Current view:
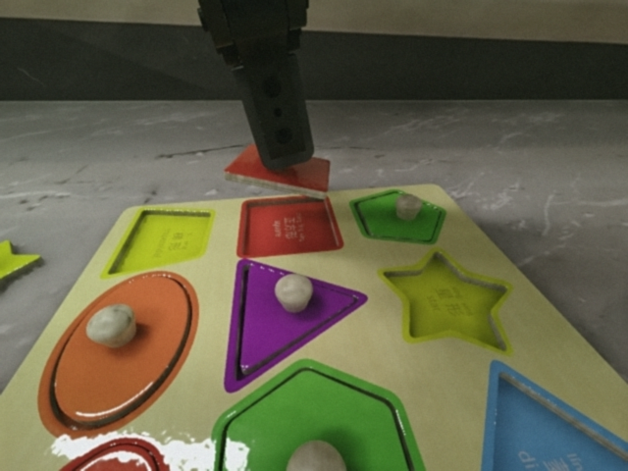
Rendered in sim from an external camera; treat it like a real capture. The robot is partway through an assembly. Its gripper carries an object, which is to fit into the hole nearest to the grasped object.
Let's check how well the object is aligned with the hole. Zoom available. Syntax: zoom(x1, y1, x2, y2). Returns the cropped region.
zoom(140, 100, 360, 320)
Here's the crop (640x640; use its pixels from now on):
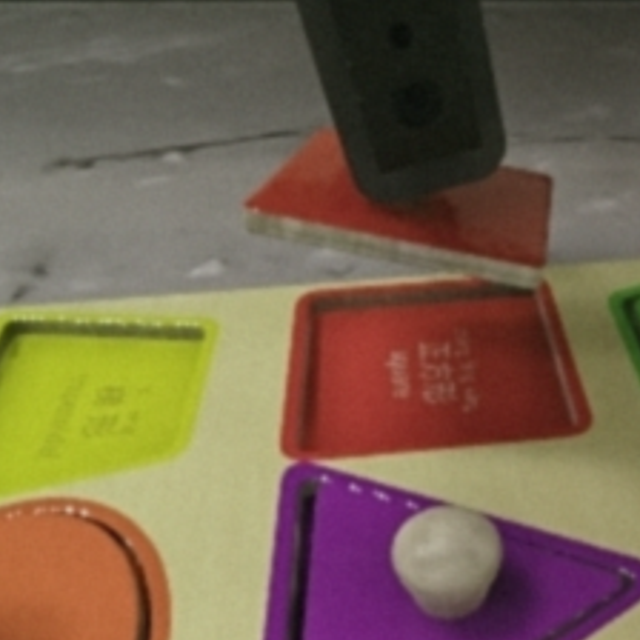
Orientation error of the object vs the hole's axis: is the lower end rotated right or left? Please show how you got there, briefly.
Lower end at (415, 209)
10 mm back along its center line: (424, 146)
If it were straight, that would be at (410, 148)
The difference has a component of 13.5 px right
At about 6.72 px/mm, that's 13.5 / 6.72 = 2.0 mm
Its back end leans asin(2.0 / 10) = 12° that way, so its lower end points left
Answer: left
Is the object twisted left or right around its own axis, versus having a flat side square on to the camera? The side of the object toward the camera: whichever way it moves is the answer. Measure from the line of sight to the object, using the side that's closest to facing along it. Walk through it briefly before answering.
Across its lower end, its midline runs from (284, 183) to (545, 236)
Square to the camera, that would run from (280, 188) to (545, 230)
So it's rolled about 7° left
Answer: left
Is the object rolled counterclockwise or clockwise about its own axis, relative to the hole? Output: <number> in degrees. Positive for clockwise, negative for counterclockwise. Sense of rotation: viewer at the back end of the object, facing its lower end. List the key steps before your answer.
Across its lower end, its midline runs from (284, 183) to (545, 236)
Matched to the hole, that would run from (278, 192) to (543, 225)
So it's rolled about 13° clockwise
Answer: 13
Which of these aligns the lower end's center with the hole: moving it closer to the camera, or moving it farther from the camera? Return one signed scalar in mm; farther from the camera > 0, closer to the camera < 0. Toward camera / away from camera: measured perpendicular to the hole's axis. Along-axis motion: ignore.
-2.4
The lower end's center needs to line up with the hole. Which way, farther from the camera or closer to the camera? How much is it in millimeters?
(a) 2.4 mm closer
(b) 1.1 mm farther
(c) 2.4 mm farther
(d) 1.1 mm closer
a
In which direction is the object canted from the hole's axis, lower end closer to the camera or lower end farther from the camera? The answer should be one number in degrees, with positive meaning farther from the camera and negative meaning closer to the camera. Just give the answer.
-5
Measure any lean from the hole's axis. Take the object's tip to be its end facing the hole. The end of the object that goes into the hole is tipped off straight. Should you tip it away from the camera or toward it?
away
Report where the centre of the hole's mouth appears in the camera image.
(431, 354)
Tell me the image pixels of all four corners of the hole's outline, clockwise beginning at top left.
(308, 296), (536, 279), (581, 426), (293, 453)
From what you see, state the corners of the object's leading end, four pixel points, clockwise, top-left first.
(319, 146), (549, 194), (540, 292), (238, 231)
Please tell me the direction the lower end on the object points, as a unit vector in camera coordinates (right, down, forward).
[-0.18, 0.83, 0.53]
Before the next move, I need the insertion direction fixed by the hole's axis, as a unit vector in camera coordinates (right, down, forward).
[0.01, 0.78, 0.63]
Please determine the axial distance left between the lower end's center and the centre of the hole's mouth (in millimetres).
26.4
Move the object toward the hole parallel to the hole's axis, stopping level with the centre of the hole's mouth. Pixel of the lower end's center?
(426, 347)
